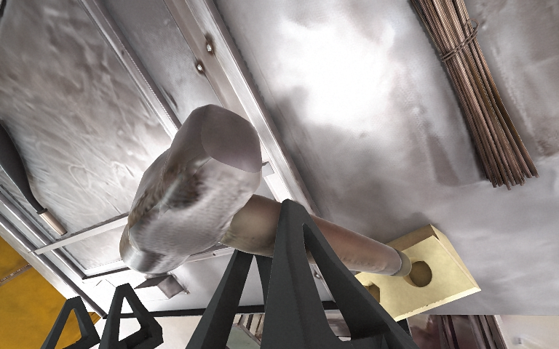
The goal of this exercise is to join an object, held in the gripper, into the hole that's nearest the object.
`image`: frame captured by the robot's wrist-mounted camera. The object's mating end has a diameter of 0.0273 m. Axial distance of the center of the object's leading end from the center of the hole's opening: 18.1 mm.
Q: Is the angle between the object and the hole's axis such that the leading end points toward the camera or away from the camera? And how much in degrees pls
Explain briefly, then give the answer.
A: Leading end at x=398, y=263
50 mm back along its center line: x=379, y=258
If it were straight, that would be at x=379, y=255
The difference has a component of 1.4 px toward the camera
At about 1.11 px/mm, that's 1.4 / 1.11 = 1.3 mm
Its rear end leans asin(1.3 / 50) = 1° that way, so its leading end points away from the camera
Final answer: 1° away
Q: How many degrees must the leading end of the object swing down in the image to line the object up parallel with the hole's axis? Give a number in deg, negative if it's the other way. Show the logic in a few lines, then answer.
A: Leading end at x=398, y=263
50 mm back along its center line: x=379, y=258
If it were straight, that would be at x=379, y=255
The difference has a component of 2.2 px down in the image
At about 1.06 px/mm, that's 2.2 / 1.06 = 2.1 mm
Its rear end leans asin(2.1 / 50) = 2° that way, so its leading end points up in the image
Final answer: 2
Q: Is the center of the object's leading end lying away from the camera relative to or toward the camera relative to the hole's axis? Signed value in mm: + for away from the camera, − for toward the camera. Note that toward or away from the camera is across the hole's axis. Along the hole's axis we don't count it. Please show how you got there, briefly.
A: Leading end at x=398, y=263, hole at x=415, y=271
Gap along the axis ≈ 18.1 mm
Pushed straight in, it lands at x=404, y=265
Its miss has a component of 12.2 px away from the camera
Scale that way ≈ 1.05 px/mm
Offset = 12.2 / 1.05 = 11.6 mm
Final answer: 11.6
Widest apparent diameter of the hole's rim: 34 px
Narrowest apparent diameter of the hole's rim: 27 px
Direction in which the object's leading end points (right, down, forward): [0.71, 0.36, 0.60]
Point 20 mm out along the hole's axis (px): x=409, y=269
